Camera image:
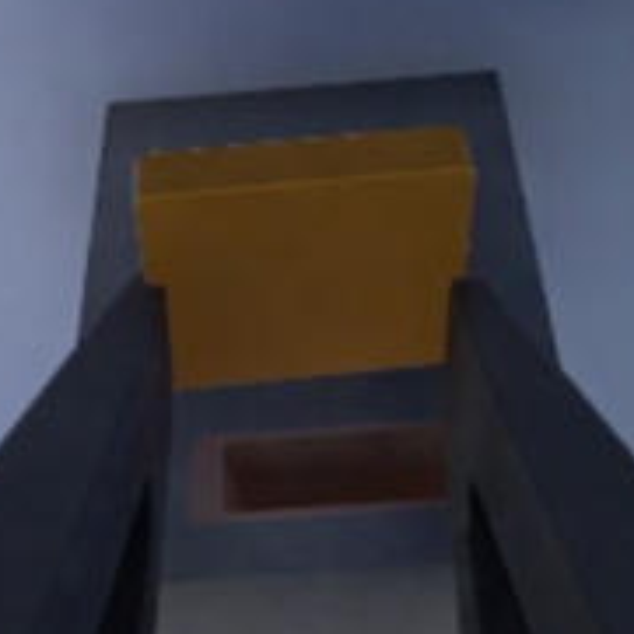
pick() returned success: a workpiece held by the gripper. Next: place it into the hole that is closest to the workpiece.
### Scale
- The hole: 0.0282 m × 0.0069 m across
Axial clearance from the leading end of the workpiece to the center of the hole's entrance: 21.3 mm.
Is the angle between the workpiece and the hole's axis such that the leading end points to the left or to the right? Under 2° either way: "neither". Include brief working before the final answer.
Leading end at (307,353)
20 mm back along its center line: (304,209)
If it were straight, that would be at (283,213)
The difference has a component of 20.6 px to the right
At about 12.6 px/mm, that's 20.6 / 12.6 = 1.6 mm
Its rear end leans asin(1.6 / 20) = 5° that way, so its leading end points to the left
=> Left
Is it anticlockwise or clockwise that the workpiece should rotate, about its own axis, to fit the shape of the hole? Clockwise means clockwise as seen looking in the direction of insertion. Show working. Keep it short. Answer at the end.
Across its leading end, its midline runs from (160,368) to (451,338)
Matched to the hole, that would run from (161,357) to (453,349)
So it's rolled about 4° anticlockwise
=> Clockwise
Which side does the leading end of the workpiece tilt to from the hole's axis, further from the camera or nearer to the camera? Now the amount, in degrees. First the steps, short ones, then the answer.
If it were straight, the workpiece would be seen about 31° from end-on
It's seen about 31° from end-on
Its rear end leans 31 - 31 = 0°
=> 0°
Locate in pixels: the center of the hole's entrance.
(364,467)
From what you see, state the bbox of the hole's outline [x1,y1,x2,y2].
[222, 422, 513, 513]
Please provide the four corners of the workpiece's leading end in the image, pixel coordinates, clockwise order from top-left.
(160,343), (446,315), (457,363), (161,393)
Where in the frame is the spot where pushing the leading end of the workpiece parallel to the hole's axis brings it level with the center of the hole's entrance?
(327,473)
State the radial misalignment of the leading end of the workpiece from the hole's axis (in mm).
3.7
